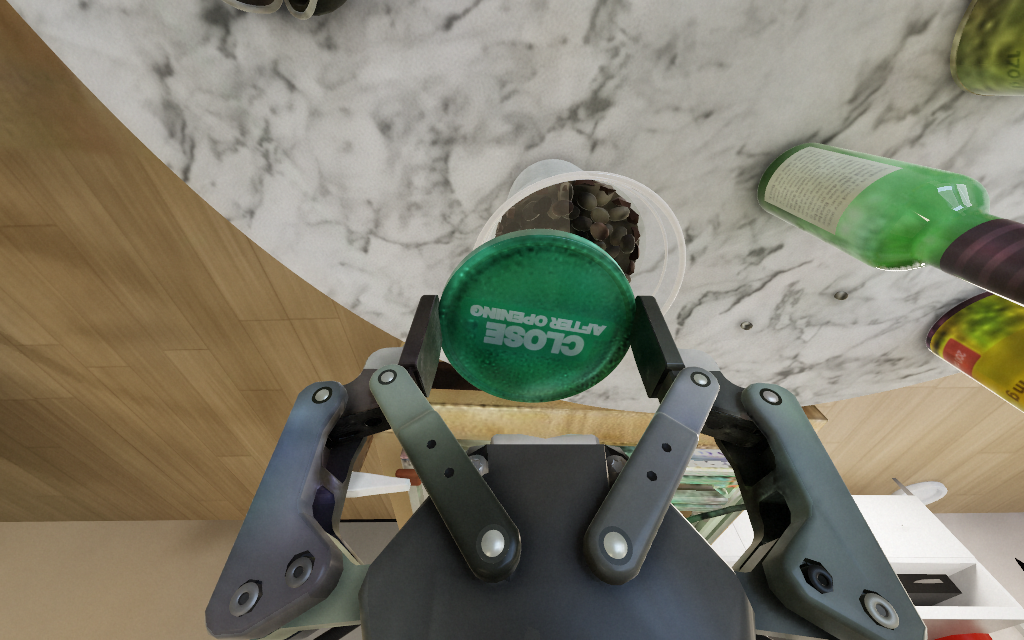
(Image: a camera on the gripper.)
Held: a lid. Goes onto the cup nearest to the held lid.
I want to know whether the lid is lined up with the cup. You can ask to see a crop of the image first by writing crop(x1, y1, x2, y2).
crop(260, 110, 740, 590)
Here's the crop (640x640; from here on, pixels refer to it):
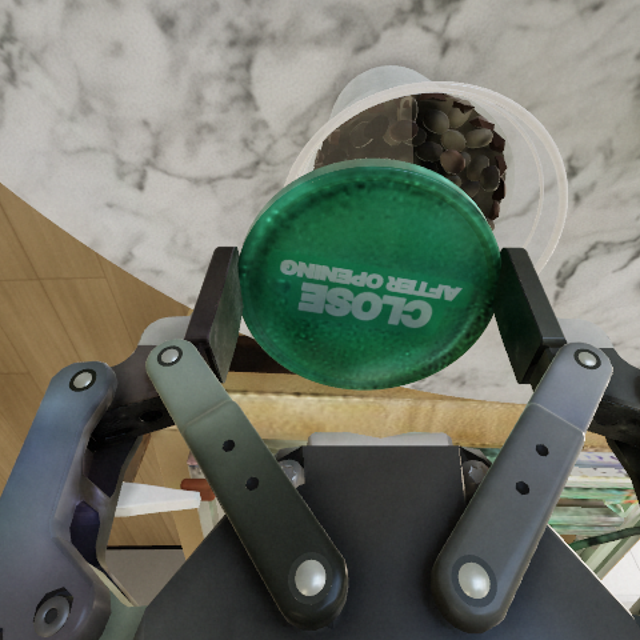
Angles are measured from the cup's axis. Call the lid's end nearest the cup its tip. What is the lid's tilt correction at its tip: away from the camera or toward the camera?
The tip needs 3.7° toward the camera.
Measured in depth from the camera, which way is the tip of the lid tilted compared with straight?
Away from the camera
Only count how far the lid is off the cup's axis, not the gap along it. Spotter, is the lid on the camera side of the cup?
No
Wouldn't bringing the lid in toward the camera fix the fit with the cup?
Yes
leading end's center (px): [366, 284]
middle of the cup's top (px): [420, 234]
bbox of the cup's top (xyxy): [277, 82, 569, 337]
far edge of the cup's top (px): [434, 336]
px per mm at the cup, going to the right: 3.0
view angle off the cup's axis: 31.8°
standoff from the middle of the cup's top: 11.1 mm
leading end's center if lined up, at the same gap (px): [425, 251]
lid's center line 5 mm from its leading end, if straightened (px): [367, 293]
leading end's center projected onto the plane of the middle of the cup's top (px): [365, 266]
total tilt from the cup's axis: 3.8°
